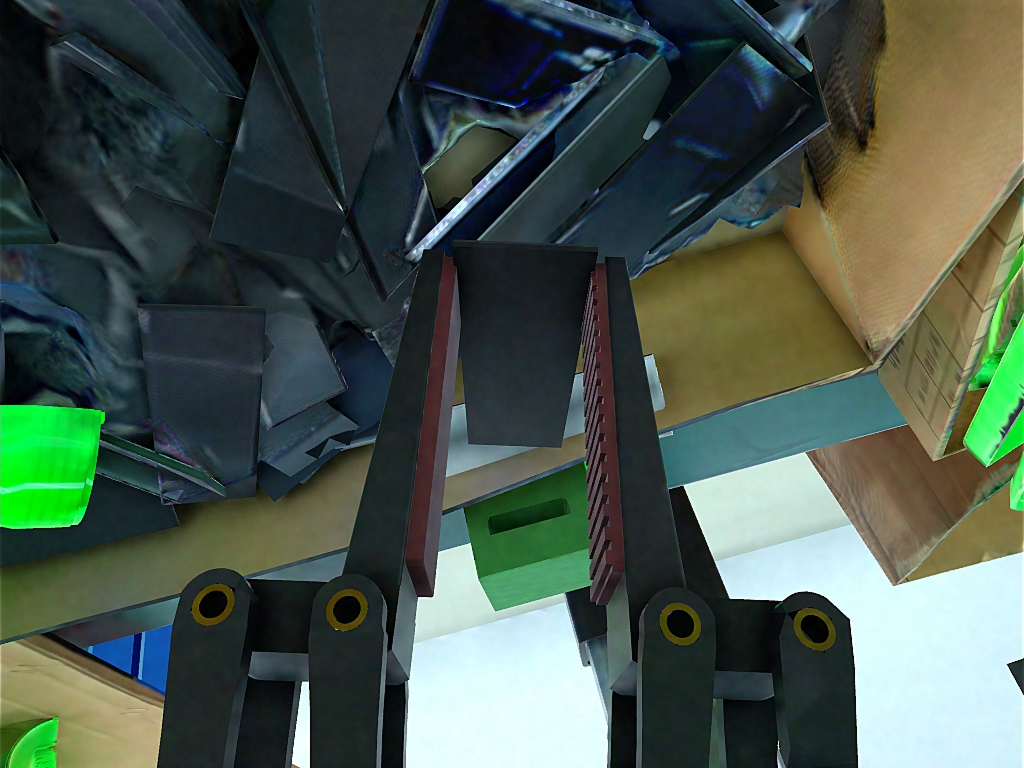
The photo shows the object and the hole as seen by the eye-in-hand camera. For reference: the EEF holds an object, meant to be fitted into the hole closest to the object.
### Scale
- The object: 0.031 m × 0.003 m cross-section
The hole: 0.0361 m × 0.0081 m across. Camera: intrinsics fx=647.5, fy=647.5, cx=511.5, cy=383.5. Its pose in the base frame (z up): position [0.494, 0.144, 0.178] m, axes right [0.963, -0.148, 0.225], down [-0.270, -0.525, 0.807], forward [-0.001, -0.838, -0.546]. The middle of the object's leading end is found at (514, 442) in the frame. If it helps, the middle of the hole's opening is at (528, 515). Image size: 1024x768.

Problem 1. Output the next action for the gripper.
Tilt the object's rear end 7° left and 2° to the far side, pivoting on its leading end. Roll it 15° counterclockwise, as seen from its rear end. Shift the object 2 mm to the far side. Then push it straight in.
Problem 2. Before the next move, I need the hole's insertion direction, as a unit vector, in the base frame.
[-0.04, -1.00, 0.00]
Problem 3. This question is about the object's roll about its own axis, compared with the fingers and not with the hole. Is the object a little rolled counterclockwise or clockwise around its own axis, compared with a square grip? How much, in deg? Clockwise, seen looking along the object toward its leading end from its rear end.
0°
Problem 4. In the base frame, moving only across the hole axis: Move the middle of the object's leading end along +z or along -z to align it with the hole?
-z
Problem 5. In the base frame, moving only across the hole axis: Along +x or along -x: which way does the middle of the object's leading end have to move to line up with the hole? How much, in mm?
-x, 1 mm
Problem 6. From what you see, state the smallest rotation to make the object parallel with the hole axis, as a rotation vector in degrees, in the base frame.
[-2, 0, 7]
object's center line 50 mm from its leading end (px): (519, 357)
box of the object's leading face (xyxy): [468, 436, 561, 447]
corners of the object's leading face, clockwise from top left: (469, 436), (561, 440), (561, 447), (468, 444)
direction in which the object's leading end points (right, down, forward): [-0.02, 0.53, 0.85]
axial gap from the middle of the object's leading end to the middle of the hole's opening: 72 mm
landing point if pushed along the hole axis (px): (531, 519)
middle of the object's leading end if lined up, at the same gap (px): (511, 437)
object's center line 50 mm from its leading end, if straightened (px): (496, 356)
